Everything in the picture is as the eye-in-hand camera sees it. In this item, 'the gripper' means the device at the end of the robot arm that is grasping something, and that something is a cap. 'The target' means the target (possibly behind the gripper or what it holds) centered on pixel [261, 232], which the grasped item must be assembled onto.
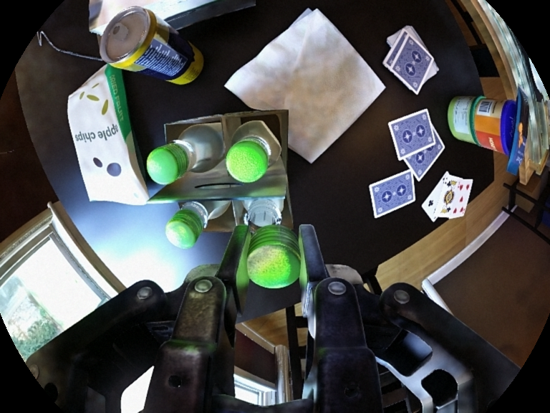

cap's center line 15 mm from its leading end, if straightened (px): [274, 266]
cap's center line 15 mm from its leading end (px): [273, 265]
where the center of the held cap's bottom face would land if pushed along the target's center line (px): [273, 215]

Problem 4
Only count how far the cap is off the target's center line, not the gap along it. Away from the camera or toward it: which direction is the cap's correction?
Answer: Away from the camera.

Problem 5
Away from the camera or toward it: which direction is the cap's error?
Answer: Toward the camera.
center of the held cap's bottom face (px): [273, 246]
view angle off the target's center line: 32 degrees
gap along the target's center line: 35 mm
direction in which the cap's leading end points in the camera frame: [0.00, -0.38, 0.93]
